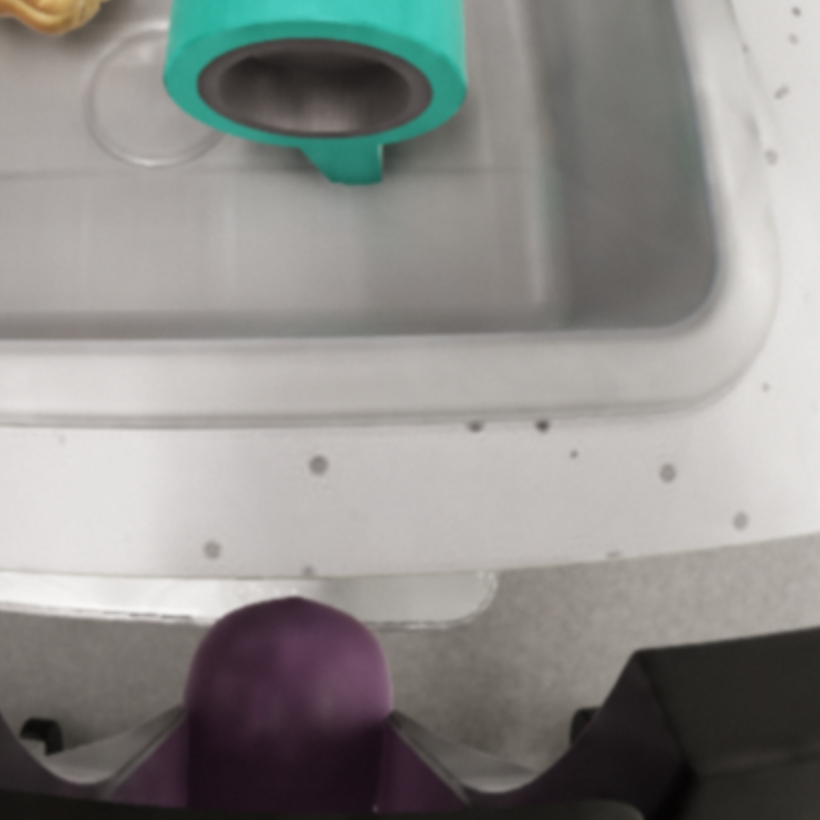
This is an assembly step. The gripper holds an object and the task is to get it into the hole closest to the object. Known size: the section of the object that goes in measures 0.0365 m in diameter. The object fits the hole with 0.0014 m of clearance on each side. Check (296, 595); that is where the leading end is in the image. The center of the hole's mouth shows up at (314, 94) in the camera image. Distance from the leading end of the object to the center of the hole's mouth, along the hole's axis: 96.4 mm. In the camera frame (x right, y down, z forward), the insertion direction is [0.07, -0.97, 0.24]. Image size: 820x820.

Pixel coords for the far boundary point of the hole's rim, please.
(313, 131)

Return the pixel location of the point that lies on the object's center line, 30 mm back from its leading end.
(282, 754)

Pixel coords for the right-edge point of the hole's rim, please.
(411, 99)

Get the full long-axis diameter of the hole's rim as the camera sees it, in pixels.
195 px

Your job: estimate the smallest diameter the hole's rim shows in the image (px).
83 px

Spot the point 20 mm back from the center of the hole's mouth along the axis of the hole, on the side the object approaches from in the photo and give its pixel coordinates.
(310, 188)

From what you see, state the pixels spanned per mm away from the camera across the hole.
2.1

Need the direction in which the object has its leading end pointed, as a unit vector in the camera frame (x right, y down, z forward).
[0.08, -0.96, 0.27]

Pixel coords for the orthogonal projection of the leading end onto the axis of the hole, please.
(286, 593)

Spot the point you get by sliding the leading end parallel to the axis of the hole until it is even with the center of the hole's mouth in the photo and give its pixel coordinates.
(323, 90)

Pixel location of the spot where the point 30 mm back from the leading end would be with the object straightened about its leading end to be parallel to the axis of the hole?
(284, 753)

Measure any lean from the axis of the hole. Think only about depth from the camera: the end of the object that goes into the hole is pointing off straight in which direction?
Away from the camera

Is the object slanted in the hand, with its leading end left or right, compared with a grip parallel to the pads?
Right

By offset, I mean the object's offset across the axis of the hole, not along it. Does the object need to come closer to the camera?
No.

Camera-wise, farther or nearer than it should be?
Nearer
